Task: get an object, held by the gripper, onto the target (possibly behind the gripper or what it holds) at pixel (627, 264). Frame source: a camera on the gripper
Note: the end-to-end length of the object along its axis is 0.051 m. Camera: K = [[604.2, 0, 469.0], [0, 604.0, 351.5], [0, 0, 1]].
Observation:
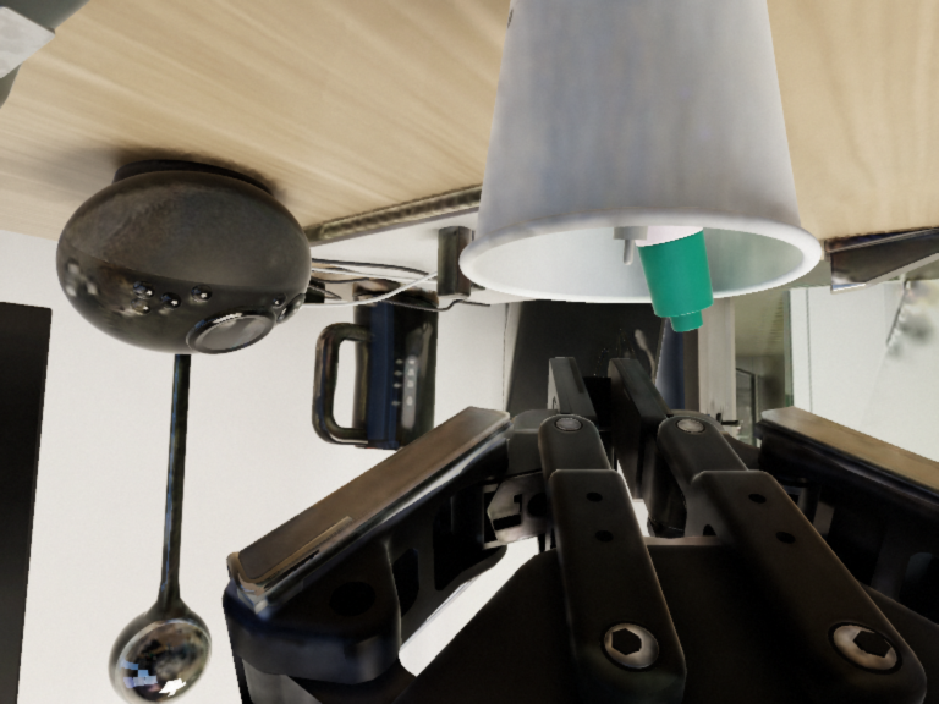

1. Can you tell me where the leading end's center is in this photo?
x=590, y=378

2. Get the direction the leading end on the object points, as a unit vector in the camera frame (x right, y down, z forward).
[0.01, -1.00, 0.10]

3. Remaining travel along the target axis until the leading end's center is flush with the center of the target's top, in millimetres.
31 mm

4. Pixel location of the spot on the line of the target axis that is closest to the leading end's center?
x=628, y=377

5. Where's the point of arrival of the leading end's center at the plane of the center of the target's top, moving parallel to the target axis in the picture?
x=590, y=267

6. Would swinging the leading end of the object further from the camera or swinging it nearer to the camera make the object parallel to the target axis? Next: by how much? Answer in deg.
0.3 degrees nearer

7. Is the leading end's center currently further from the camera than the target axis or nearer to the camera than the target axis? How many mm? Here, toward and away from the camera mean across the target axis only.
3 mm further
